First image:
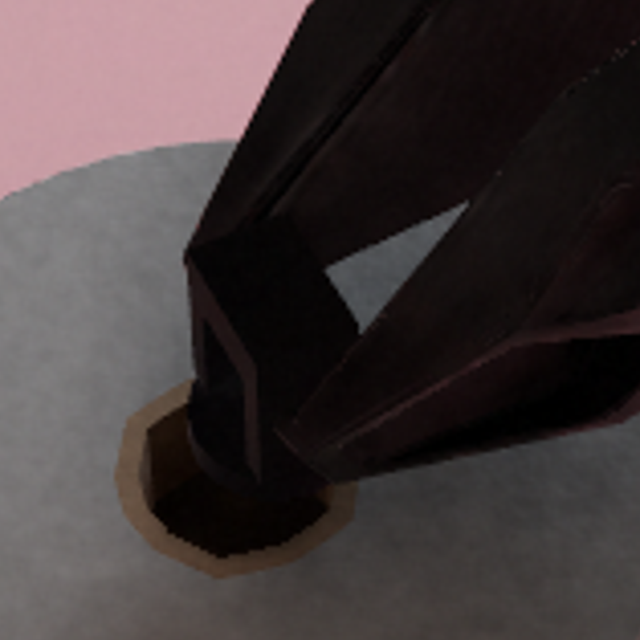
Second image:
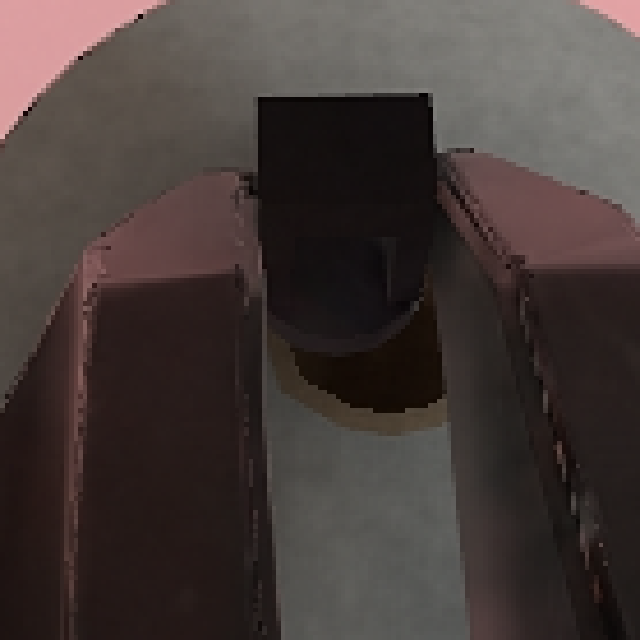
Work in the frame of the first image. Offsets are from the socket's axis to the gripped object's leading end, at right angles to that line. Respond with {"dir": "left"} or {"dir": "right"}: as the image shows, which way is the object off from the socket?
{"dir": "right"}
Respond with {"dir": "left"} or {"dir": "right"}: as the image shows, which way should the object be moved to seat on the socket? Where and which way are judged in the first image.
{"dir": "left"}
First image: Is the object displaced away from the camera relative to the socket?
No
